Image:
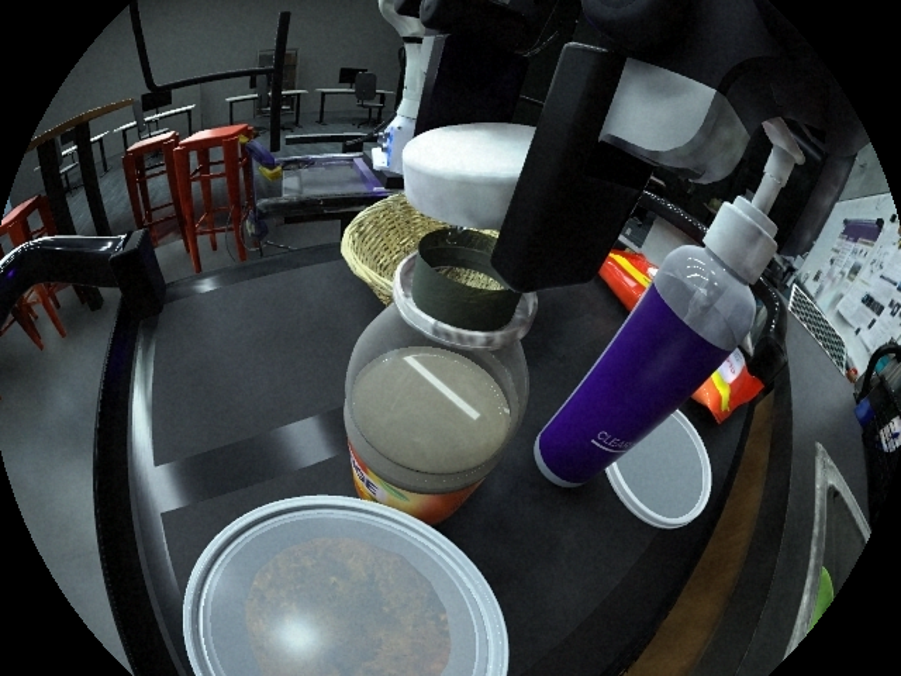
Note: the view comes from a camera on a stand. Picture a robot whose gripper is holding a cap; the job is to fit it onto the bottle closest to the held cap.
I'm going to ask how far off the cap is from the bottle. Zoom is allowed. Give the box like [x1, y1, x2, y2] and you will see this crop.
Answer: [330, 60, 670, 400]
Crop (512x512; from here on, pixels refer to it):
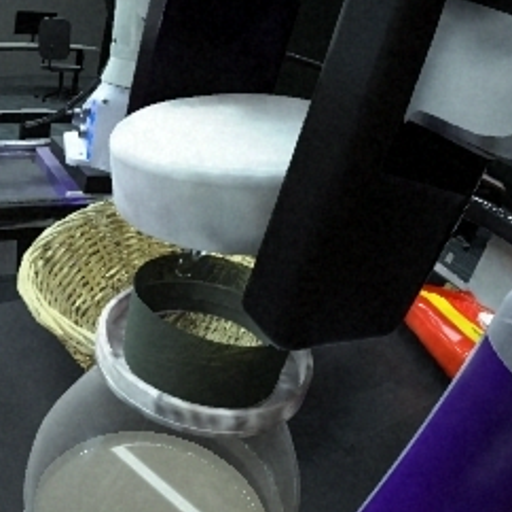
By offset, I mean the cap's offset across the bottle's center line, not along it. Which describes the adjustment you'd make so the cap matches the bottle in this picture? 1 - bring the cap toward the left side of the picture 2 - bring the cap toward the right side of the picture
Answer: 2
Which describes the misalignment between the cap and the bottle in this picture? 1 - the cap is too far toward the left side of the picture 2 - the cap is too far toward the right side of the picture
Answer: 1
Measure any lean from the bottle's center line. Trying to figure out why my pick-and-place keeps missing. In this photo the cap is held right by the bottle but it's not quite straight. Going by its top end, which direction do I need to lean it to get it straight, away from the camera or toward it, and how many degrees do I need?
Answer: Away from the camera, 10°
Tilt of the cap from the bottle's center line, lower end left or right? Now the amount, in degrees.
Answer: Right, 12°
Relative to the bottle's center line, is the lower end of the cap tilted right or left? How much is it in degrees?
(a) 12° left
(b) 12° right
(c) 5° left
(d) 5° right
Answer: b
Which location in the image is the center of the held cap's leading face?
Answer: (249, 188)
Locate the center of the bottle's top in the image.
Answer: (211, 334)
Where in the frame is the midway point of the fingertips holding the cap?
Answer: (238, 248)
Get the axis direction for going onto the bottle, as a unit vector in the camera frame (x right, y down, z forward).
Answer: [-0.20, 0.70, 0.69]
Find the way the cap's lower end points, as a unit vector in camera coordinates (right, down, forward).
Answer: [0.04, 0.62, 0.78]
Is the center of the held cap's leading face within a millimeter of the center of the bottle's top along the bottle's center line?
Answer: No
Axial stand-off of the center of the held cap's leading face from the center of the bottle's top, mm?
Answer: 24.3 mm
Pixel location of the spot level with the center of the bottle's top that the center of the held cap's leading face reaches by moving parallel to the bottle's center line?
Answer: (206, 334)
